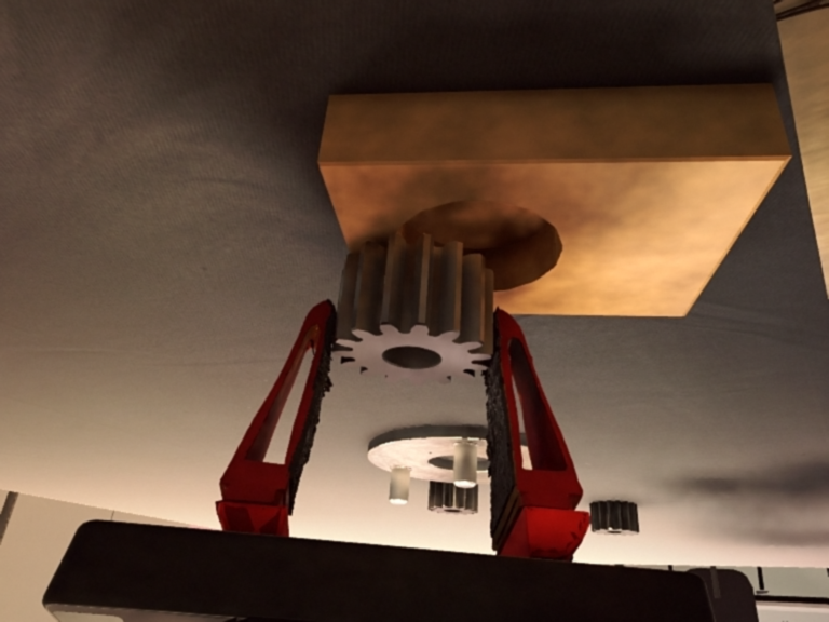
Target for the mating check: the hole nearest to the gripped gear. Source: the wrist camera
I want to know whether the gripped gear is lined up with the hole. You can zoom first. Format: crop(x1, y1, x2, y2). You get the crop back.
crop(240, 70, 740, 570)
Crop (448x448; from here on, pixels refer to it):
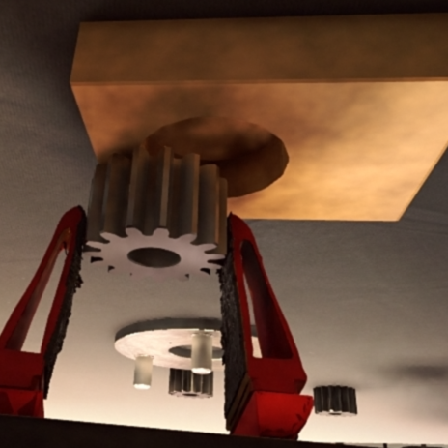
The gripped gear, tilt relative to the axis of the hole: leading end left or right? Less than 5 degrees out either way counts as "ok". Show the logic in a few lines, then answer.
Leading end at (159, 183)
20 mm back along its center line: (155, 241)
If it were straight, that would be at (154, 241)
The difference has a component of 0.3 px right
At about 3.34 px/mm, that's 0.3 / 3.34 = 0.1 mm
Its back end leans asin(0.1 / 20) = 0° that way
So: ok
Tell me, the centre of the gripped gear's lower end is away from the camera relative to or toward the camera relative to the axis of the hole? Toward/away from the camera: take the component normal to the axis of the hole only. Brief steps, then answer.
Leading end at (159, 183), hole at (211, 162)
Gap along the axis ≈ 0.6 mm
Pushed straight in, it lands at (159, 181)
Its miss has a component of 21.0 px away from the camera
Scale that way ≈ 1.73 px/mm
Offset = 21.0 / 1.73 = 12.1 mm
So: Away
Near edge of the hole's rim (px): (217, 116)
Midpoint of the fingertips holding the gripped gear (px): (156, 212)
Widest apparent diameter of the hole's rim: 151 px
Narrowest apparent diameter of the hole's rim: 82 px
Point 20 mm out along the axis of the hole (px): (210, 224)
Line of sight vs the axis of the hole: 57 degrees
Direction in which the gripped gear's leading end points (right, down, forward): [0.06, -0.89, 0.45]
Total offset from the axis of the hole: 19.8 mm
